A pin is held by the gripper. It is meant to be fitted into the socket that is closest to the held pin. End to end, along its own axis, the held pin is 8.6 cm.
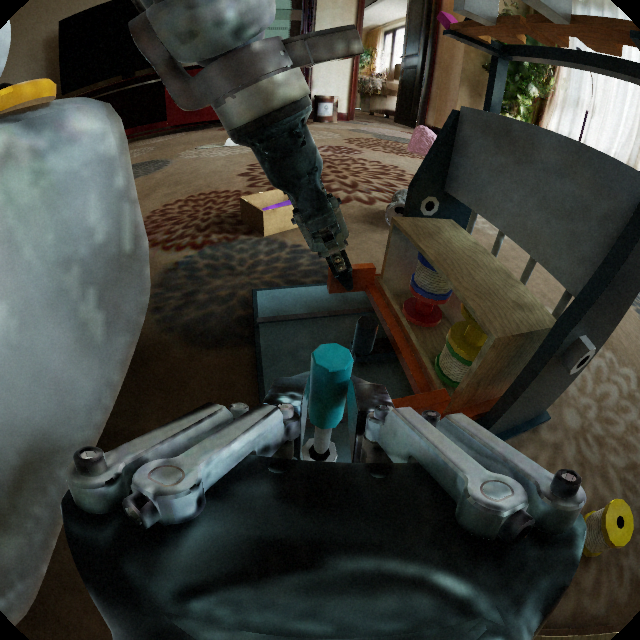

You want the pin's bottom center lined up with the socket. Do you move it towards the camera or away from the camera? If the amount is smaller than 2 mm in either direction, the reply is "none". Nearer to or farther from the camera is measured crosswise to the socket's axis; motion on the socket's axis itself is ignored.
none

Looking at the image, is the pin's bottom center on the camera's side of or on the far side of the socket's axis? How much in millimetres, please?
Far side, 0.4 mm

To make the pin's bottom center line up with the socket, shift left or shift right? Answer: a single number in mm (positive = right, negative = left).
-0.6

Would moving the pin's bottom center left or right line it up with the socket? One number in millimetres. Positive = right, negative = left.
-0.6

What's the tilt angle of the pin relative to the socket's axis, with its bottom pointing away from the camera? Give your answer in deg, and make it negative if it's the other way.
-5

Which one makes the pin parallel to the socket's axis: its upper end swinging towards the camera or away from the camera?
Towards
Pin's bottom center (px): (320,450)
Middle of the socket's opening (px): (319,452)
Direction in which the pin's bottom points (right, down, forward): [-0.06, 0.79, 0.61]
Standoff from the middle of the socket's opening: 2.0 mm
